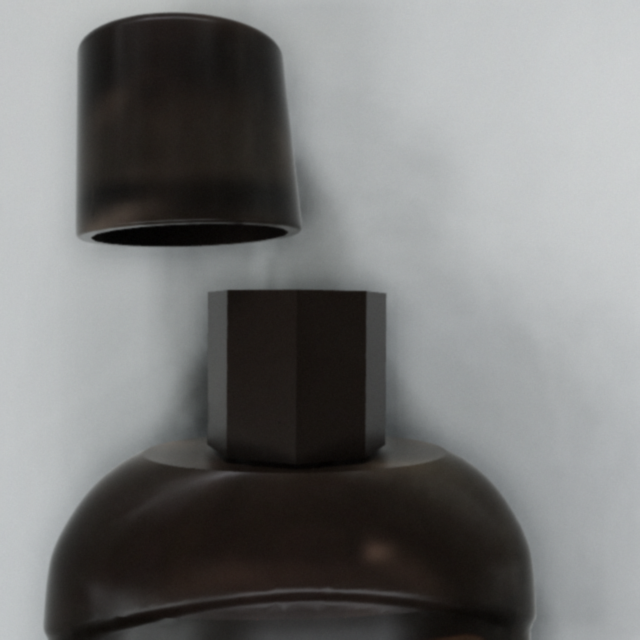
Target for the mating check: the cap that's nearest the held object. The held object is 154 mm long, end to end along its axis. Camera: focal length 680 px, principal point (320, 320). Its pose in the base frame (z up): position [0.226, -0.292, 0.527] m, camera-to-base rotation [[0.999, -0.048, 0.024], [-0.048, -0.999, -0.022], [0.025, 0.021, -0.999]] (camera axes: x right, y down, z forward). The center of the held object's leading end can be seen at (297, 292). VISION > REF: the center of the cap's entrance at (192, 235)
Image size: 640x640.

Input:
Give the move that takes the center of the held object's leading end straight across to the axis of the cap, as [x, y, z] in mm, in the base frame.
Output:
[-14.6, 0.0, 2.1]
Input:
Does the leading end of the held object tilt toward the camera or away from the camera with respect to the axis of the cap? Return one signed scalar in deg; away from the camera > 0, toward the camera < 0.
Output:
+0.3
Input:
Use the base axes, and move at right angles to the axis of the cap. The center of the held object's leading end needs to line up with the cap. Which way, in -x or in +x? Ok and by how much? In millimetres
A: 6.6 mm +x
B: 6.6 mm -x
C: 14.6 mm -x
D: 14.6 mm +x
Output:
C
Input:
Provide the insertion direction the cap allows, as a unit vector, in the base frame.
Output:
[0.00, 1.00, 0.00]
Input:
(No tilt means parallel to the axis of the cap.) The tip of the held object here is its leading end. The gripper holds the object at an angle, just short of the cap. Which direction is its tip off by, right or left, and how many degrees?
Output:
Right, 3.3 degrees
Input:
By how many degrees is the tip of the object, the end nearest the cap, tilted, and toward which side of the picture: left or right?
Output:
3.3° to the right
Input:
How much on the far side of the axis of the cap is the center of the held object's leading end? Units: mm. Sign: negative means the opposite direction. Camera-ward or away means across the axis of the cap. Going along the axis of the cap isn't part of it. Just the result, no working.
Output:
+1.0
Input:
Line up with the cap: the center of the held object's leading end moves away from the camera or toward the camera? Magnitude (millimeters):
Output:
toward, 1.0 mm
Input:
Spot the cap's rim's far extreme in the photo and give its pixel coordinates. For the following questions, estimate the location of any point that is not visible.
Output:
(199, 244)
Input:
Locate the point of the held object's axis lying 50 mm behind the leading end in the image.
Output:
(294, 629)
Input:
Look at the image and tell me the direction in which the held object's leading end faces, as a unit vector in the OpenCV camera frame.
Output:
[0.01, -1.00, -0.01]
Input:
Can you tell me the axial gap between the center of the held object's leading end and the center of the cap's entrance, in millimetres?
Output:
8.7 mm
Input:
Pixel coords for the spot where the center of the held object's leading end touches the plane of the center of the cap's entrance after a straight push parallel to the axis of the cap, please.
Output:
(294, 232)
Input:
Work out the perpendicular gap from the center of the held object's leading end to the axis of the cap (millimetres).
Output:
14.8 mm
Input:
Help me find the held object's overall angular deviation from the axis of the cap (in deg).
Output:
3.3 deg
